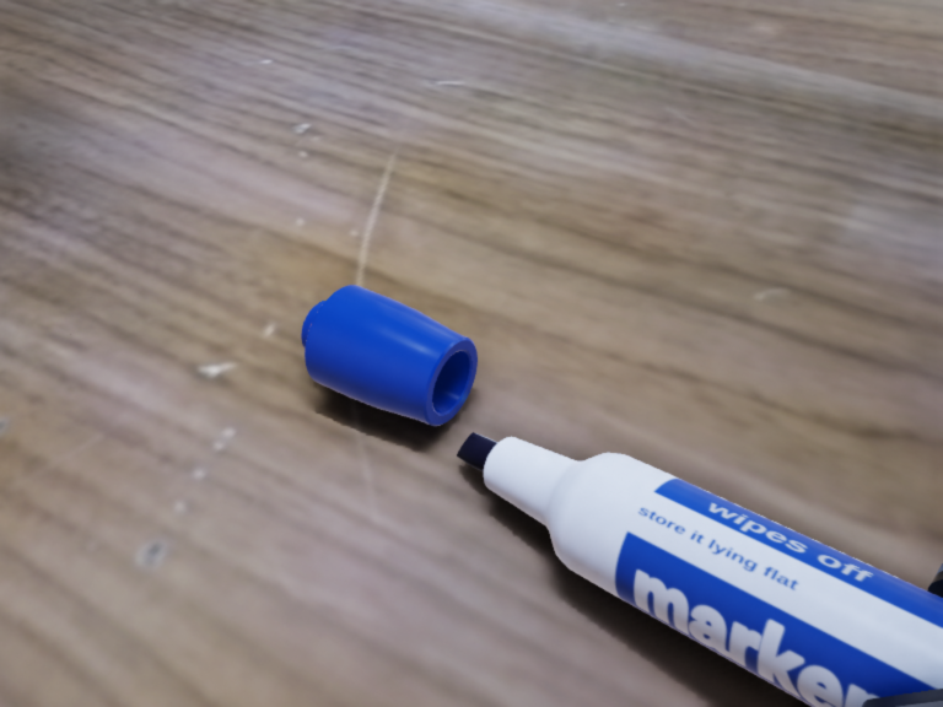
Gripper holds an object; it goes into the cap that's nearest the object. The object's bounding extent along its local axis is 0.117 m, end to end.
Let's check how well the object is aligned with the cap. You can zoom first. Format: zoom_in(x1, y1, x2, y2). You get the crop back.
zoom_in(360, 290, 690, 620)
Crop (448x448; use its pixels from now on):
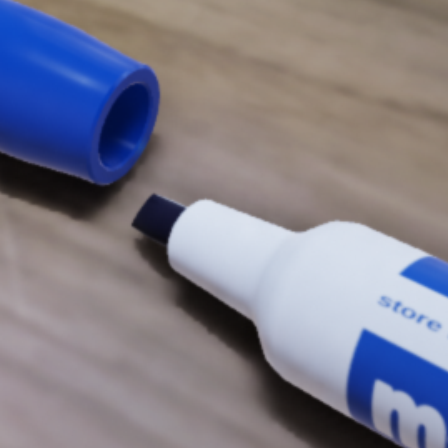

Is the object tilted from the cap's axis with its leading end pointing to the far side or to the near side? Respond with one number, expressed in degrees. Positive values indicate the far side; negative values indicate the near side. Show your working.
If it were straight, the object would be seen about 65° from end-on
It's seen about 55° from end-on
Its tail end leans 65 - 55 = 10° to the near side, so its leading end points to the far side
Answer: 10

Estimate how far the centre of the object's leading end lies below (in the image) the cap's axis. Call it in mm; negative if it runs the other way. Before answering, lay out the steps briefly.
Leading end at (133, 213), cap at (126, 126)
Gap along the axis ≈ 5.3 mm
Pushed straight in, it lands at (96, 196)
Its miss has a component of 76.1 px toward the bottom of the picture
Scale that way ≈ 8.44 px/mm
Offset = 76.1 / 8.44 = 9.0 mm
Answer: 9.0

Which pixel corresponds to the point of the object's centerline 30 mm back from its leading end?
(345, 321)

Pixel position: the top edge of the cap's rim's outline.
(144, 85)

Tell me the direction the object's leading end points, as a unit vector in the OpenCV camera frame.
[-0.74, -0.32, 0.60]

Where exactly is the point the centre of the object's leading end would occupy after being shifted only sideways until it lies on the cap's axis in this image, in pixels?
(163, 142)

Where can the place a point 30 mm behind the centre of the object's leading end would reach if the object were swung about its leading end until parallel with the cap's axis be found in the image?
(365, 319)
